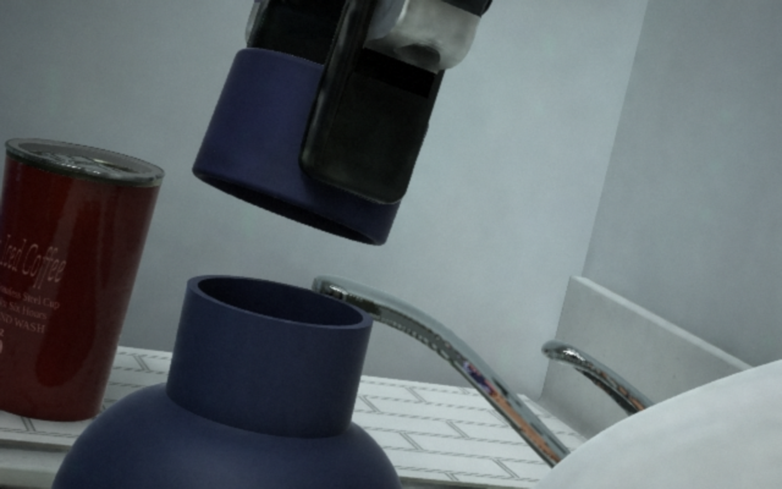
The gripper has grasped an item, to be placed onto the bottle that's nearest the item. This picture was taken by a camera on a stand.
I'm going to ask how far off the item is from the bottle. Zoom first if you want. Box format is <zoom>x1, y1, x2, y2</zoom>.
<zoom>100, 60, 480, 440</zoom>
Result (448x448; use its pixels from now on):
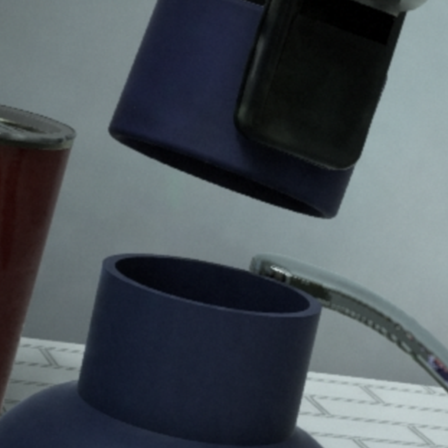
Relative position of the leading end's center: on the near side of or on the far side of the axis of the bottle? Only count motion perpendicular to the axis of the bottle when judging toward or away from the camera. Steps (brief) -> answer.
Leading end at [220, 177], bottle at [213, 284]
Gap along the axis ≈ 13.9 mm
Pushed straight on, it lands at [204, 254]
Its miss has a component of 27.0 px to the far side
Scale that way ≈ 1.13 px/mm
Offset = 27.0 / 1.13 = 23.9 mm
Final answer: far side
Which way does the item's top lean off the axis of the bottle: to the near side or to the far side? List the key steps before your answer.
If it were straight, the item would be seen about 82° from end-on
It's seen about 94° from end-on
Its top leans 94 - 82 = 12° to the far side, so its leading end points to the near side
Final answer: far side
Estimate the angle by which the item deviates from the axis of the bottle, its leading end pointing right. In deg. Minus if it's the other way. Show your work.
Leading end at [220, 177]
10 mm back along its center line: [241, 124]
If it were straight, that would be at [232, 121]
The difference has a component of 8.6 px right
At about 5.77 px/mm, that's 8.6 / 5.77 = 1.5 mm
Its top leans asin(1.5 / 10) = 9° that way, so its leading end points left
Final answer: -9
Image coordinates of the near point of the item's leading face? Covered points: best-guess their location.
[226, 169]
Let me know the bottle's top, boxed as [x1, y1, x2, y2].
[102, 253, 321, 317]
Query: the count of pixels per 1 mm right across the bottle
6.2
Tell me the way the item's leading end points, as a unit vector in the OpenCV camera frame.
[-0.35, 0.93, -0.08]
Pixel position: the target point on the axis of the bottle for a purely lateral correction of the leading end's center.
[230, 201]
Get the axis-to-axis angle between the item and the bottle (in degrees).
15°
